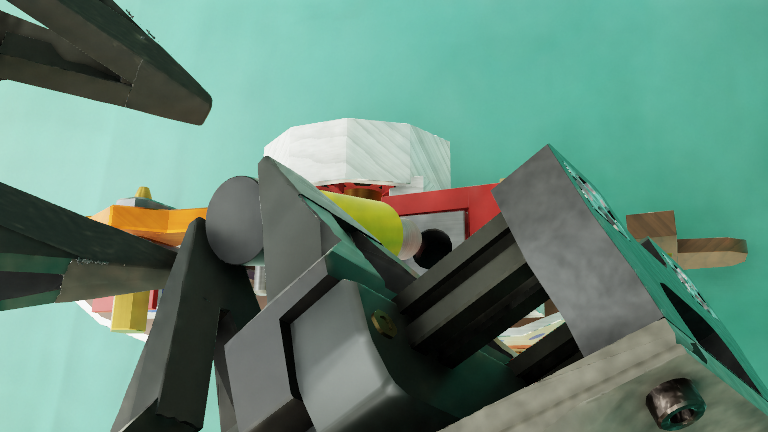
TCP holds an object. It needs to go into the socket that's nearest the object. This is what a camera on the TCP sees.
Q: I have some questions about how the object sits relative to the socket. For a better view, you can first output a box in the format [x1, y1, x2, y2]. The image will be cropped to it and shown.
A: [360, 170, 480, 290]
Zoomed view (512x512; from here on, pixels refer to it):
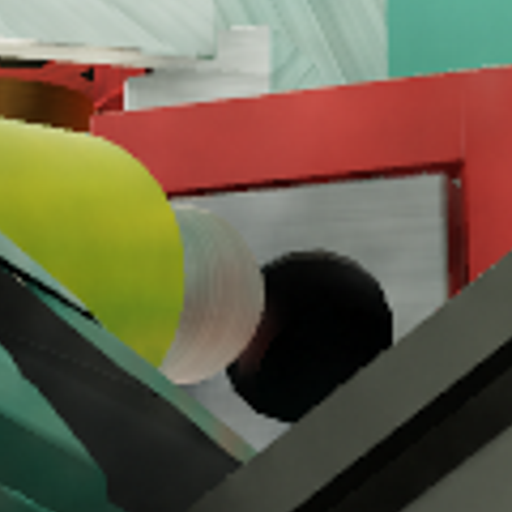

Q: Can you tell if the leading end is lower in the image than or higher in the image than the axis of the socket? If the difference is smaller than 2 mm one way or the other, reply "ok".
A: ok

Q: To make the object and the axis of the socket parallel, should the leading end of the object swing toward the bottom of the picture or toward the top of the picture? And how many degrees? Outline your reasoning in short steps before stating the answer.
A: Leading end at (200, 297)
20 mm back along its center line: (66, 281)
If it were straight, that would be at (104, 231)
The difference has a component of 43.7 px toward the bottom of the picture
At about 12.96 px/mm, that's 43.7 / 12.96 = 3.4 mm
Its rear end leans asin(3.4 / 20) = 10° that way, so its leading end points toward the top of the picture
Final answer: down, 10°

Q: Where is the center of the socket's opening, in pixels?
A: (305, 336)

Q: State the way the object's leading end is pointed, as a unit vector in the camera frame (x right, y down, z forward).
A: [0.53, 0.08, 0.85]

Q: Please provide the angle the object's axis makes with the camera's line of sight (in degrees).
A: 30°

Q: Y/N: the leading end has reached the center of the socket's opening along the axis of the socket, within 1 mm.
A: no

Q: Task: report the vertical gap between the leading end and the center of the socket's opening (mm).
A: 9.7 mm

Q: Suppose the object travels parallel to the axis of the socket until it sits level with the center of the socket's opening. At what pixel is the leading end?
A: (242, 325)

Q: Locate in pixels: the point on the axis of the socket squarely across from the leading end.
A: (265, 307)
